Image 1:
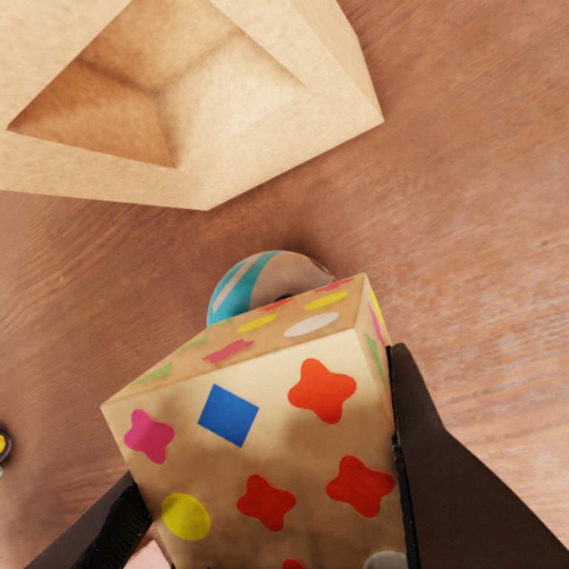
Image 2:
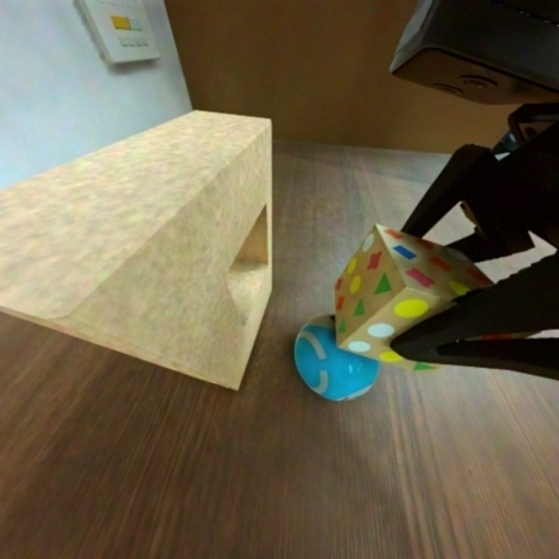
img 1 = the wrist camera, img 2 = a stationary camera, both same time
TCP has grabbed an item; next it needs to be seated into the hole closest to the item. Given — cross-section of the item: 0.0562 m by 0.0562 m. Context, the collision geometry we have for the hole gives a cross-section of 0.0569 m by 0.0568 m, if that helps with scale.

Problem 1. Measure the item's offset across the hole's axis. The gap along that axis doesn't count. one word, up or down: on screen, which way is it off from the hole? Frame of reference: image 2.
up
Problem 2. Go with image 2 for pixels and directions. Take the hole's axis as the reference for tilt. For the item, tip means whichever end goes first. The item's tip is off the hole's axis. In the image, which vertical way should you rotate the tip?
Down
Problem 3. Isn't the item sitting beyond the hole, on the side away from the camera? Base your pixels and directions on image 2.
Yes
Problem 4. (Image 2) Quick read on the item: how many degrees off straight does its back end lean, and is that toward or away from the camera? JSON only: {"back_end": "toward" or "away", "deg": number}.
{"back_end": "away", "deg": 7}
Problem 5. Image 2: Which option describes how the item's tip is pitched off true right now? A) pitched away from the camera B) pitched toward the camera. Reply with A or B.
B
